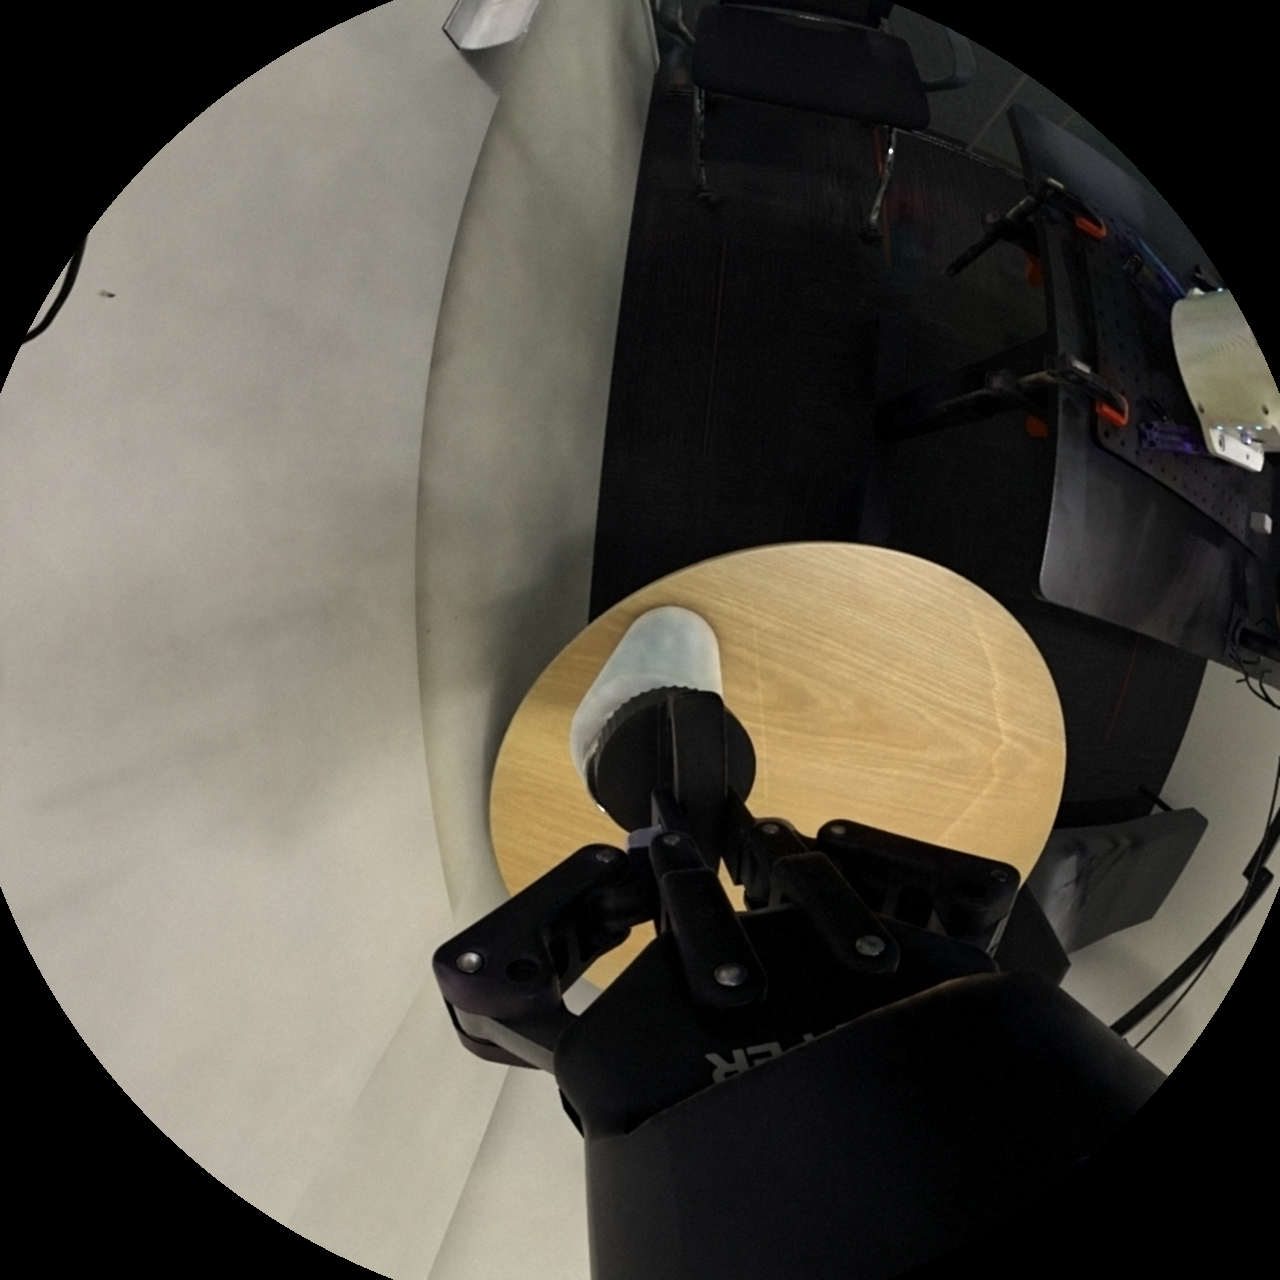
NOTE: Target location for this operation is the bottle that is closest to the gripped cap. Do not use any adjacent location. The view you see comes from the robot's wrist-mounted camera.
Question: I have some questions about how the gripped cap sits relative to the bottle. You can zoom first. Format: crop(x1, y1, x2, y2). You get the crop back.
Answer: crop(510, 600, 830, 920)
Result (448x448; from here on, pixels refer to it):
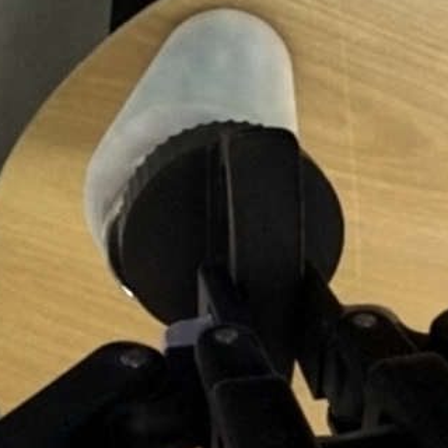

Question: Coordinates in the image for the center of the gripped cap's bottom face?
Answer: [225, 220]

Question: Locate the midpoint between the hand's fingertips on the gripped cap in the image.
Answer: [254, 293]

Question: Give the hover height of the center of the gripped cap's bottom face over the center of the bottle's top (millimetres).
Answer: 11

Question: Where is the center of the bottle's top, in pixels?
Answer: [179, 255]

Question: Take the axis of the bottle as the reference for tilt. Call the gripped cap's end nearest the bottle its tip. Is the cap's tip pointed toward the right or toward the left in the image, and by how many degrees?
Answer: Toward the left, 12°

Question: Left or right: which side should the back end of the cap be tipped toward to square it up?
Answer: Left

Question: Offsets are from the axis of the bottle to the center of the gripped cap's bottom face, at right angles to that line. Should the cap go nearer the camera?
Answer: No

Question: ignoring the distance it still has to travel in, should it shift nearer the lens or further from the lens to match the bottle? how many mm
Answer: further from the lens, 24 mm

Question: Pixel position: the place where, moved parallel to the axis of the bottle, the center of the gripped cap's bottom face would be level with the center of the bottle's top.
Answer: [227, 204]

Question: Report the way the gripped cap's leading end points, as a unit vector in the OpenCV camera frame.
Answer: [-0.10, -0.17, 0.98]

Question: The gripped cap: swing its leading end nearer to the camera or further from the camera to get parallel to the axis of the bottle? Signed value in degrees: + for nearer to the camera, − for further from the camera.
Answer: 7

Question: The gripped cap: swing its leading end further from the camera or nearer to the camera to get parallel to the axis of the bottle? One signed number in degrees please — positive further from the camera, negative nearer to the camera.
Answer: -7

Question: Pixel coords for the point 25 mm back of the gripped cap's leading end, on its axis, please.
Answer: [238, 254]

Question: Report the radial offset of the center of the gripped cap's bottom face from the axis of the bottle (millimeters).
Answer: 27
